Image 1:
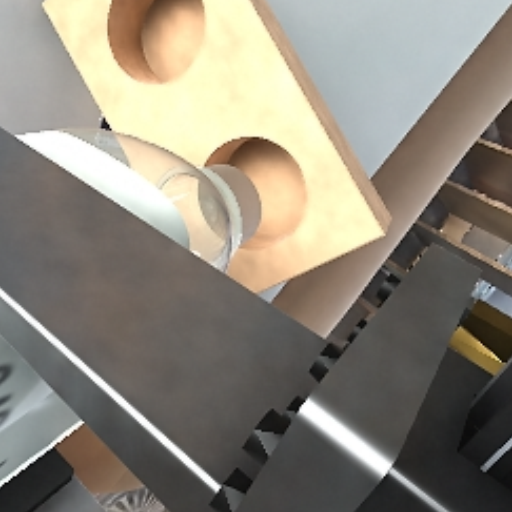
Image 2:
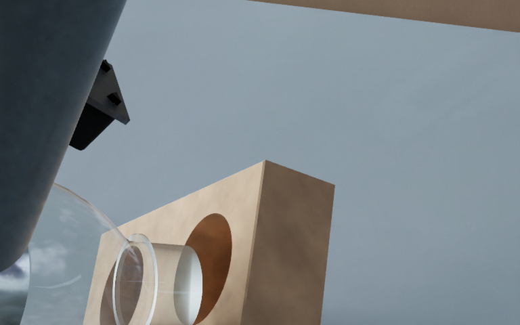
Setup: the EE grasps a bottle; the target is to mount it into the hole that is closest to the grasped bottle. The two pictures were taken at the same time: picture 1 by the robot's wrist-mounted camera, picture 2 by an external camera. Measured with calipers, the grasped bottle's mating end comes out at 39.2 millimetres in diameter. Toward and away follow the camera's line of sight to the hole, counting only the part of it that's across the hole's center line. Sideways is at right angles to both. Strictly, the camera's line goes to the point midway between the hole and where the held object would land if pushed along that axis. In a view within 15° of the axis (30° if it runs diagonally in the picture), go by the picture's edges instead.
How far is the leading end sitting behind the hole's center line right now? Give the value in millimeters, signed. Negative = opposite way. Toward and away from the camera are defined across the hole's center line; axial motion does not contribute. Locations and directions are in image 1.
9
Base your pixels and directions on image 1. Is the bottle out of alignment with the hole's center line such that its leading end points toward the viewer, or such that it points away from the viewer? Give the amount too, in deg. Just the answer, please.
11 degrees toward
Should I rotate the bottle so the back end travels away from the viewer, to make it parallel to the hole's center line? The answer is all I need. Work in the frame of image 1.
no
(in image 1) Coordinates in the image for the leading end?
(224, 206)
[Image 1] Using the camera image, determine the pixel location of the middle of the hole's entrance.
(249, 194)
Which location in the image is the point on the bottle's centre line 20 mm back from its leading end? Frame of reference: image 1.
(194, 218)
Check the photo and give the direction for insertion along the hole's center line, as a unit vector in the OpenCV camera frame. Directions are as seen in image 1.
[0.43, -0.21, 0.88]
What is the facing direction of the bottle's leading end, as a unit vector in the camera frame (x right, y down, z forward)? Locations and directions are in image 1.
[0.59, -0.26, 0.77]
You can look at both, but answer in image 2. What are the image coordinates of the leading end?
(182, 288)
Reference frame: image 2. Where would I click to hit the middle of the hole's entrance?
(201, 268)
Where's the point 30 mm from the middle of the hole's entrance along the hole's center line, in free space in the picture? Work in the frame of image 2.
(131, 249)
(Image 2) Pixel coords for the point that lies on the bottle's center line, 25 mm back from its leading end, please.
(121, 285)
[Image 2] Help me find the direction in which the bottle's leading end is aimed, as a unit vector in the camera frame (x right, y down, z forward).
[0.86, 0.11, 0.50]
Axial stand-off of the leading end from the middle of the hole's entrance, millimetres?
6 mm
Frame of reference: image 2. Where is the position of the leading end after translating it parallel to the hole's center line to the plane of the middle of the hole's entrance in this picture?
(196, 292)
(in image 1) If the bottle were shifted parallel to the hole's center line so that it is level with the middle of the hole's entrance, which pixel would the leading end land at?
(229, 203)
